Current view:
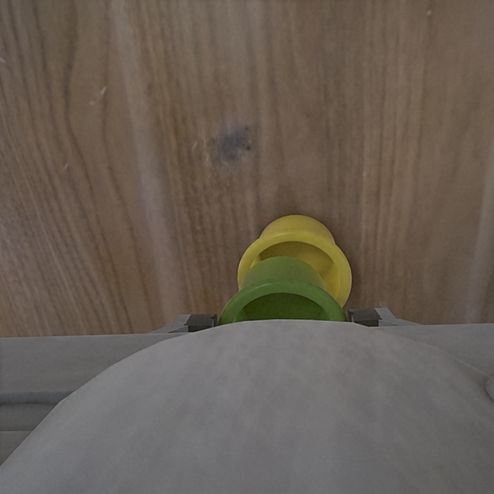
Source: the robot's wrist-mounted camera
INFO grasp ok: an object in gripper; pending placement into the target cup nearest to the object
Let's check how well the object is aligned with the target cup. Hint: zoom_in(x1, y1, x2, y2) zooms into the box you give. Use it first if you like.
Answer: zoom_in(160, 220, 360, 420)
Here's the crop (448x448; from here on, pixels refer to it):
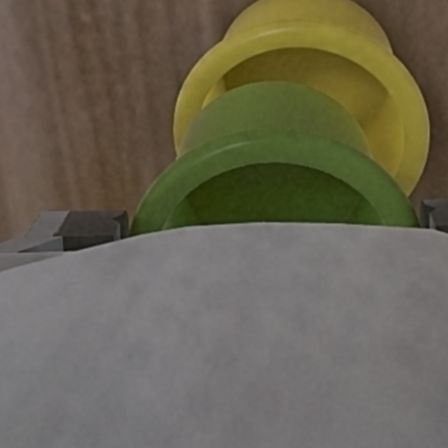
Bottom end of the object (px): (274,168)
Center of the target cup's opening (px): (299,141)
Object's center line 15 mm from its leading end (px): (274,206)
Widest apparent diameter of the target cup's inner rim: 207 px
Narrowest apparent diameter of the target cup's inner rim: 177 px
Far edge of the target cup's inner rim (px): (289,227)
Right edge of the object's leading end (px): (371,176)
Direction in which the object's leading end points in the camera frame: [0.06, -0.38, 0.92]
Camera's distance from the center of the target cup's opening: 23.3 cm
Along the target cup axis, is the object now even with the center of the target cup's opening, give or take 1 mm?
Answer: No
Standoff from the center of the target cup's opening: 15 mm
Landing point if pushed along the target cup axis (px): (278,131)
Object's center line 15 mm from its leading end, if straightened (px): (269,209)
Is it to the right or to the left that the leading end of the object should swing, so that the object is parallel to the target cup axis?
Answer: Right
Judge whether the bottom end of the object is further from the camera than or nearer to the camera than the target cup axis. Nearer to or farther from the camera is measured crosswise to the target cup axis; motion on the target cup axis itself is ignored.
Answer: Nearer
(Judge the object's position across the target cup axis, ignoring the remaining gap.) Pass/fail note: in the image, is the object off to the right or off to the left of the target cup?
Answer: Off to the left
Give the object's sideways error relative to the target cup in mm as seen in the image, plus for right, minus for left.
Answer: -5 mm
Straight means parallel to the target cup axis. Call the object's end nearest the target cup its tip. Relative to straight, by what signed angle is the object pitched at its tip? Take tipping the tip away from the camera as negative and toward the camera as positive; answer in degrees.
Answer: -4°
